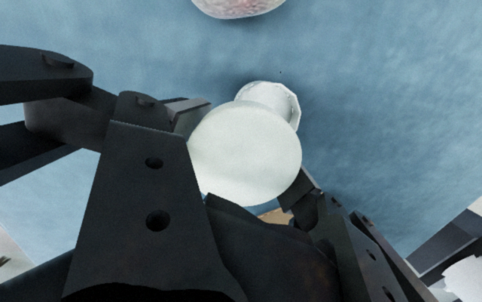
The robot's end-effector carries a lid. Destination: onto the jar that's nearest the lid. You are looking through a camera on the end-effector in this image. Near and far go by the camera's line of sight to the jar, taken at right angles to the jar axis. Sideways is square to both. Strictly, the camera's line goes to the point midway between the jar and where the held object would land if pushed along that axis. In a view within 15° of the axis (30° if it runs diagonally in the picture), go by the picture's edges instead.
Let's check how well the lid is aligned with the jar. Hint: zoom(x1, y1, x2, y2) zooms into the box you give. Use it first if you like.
zoom(150, 40, 350, 240)
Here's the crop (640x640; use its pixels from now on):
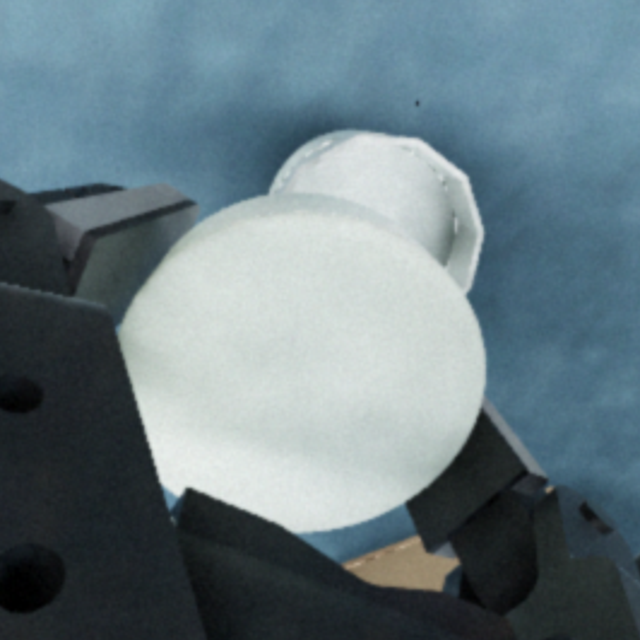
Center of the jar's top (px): (372, 256)
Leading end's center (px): (296, 352)
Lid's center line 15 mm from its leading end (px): (299, 400)
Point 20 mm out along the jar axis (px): (392, 283)
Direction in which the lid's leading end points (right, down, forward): [-0.02, -0.47, 0.88]
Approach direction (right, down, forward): [-0.03, -0.46, 0.89]
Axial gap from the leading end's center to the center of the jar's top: 33.9 mm
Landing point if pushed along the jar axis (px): (290, 288)
